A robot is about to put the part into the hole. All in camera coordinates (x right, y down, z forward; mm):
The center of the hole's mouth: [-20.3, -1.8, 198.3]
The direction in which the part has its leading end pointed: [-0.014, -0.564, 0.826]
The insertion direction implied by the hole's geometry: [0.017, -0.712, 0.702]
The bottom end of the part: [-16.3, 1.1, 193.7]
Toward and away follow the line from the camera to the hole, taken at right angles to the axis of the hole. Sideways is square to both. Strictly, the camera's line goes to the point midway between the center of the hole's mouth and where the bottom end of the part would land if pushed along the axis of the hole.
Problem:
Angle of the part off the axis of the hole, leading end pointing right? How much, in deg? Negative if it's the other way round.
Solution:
0
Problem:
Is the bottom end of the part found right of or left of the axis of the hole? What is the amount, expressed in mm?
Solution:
3.8 mm right
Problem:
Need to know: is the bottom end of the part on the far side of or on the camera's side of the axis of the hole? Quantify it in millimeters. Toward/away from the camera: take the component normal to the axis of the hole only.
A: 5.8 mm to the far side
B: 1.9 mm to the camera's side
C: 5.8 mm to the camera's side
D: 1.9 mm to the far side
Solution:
B
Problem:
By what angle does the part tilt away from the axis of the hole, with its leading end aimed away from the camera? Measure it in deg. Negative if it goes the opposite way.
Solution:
11
